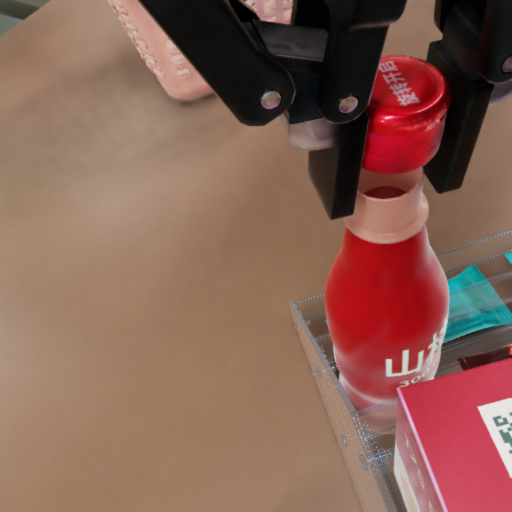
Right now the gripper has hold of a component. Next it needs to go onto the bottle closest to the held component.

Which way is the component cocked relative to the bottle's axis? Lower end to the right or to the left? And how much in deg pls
Left, 6 degrees

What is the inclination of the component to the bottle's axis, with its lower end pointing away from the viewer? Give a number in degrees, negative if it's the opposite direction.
0

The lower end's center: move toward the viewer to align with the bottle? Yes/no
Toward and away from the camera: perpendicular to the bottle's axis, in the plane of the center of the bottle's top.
No

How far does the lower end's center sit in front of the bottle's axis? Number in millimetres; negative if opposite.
4

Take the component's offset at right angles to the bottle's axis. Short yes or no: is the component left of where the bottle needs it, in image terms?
No

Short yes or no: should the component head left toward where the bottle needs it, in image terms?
Yes
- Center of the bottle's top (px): [384, 172]
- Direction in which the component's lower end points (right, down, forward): [0.08, 0.57, 0.82]
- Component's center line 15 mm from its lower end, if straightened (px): [388, 96]
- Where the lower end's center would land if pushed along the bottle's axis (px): [387, 181]
